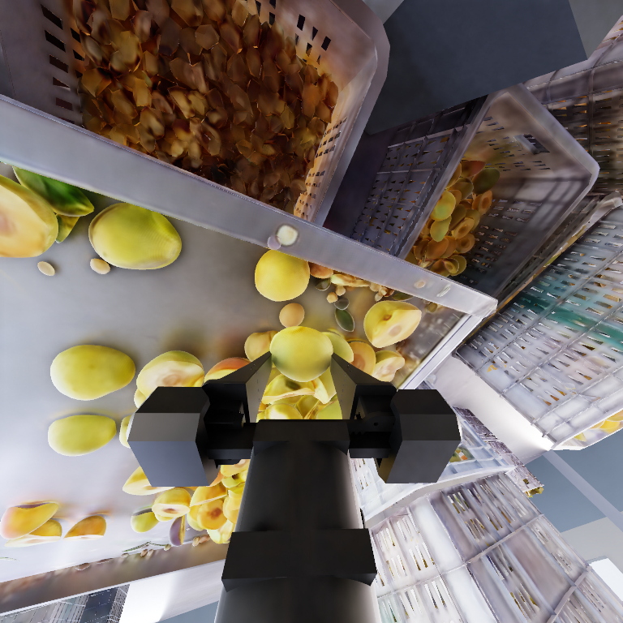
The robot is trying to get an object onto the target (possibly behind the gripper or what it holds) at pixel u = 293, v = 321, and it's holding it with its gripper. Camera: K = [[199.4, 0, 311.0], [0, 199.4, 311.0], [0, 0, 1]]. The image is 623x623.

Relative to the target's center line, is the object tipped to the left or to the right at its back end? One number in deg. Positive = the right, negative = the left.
-10
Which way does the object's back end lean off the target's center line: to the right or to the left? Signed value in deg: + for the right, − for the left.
-10
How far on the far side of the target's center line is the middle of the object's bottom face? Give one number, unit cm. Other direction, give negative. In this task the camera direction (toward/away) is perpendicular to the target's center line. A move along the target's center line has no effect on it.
+0.7
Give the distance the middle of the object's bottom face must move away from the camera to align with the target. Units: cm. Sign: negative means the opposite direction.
-0.7
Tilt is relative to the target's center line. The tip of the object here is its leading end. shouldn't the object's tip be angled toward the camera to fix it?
yes
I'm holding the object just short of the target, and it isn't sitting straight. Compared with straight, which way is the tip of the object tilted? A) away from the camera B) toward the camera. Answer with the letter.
A
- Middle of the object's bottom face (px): [301, 350]
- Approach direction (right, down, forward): [-0.24, -0.55, 0.80]
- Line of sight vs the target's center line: 38°
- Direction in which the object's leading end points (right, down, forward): [-0.04, -0.44, 0.90]
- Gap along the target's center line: 4.2 cm
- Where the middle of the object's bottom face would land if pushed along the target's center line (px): [294, 325]
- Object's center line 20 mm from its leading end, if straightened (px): [305, 365]
